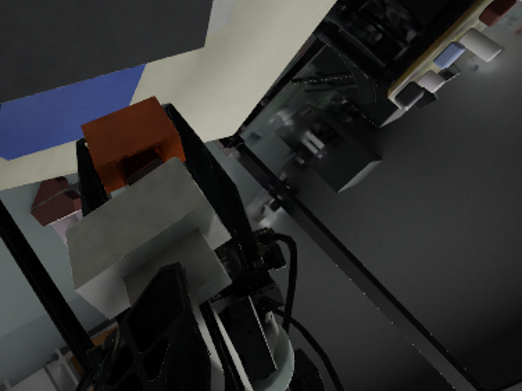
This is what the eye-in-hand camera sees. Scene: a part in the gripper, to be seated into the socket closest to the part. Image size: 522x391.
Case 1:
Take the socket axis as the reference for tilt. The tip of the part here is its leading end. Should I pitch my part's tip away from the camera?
No.
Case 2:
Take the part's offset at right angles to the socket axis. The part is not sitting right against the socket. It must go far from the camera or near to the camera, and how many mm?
Near to the camera, by 2.3 mm.
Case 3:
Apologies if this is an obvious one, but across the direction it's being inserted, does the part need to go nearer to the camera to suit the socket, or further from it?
nearer
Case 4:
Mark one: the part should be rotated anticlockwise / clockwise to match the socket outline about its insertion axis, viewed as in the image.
clockwise
